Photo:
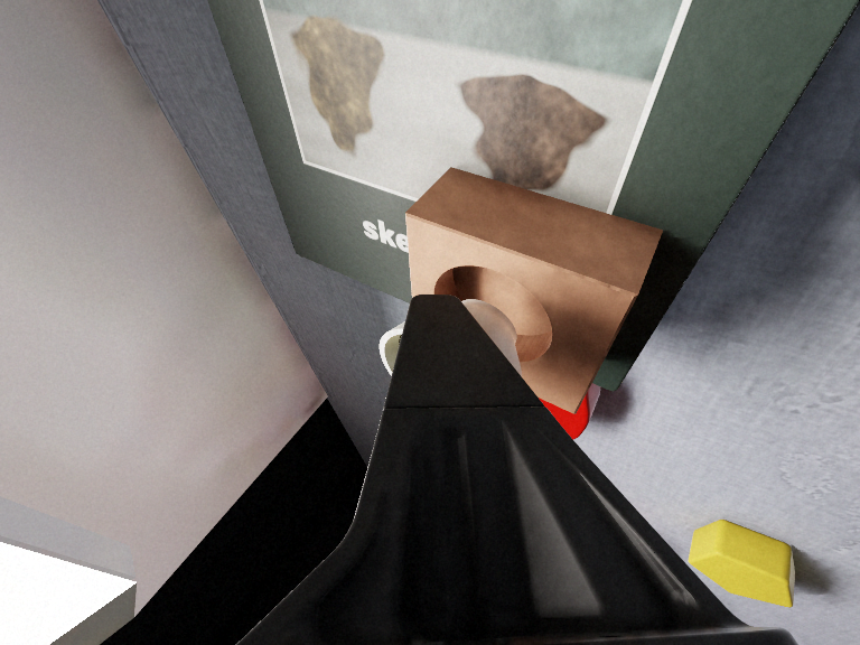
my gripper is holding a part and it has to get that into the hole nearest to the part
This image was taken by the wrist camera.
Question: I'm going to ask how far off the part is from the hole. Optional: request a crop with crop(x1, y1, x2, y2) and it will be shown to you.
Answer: crop(370, 190, 630, 450)
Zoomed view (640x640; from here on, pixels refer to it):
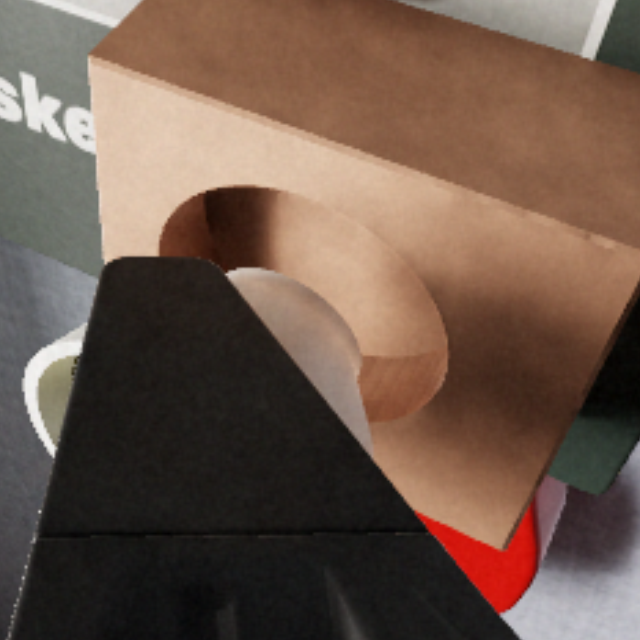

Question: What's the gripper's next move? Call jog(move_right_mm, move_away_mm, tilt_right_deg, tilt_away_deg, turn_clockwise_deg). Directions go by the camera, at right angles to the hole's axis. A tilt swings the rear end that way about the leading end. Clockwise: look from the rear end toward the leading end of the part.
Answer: jog(-0.2, 1.9, 2, -1, 0)
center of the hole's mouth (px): (294, 313)
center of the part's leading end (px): (283, 333)
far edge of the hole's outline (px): (248, 385)
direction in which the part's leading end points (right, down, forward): [0.54, -0.67, 0.51]
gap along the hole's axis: 0.0048 m
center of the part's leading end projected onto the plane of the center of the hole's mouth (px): (301, 305)
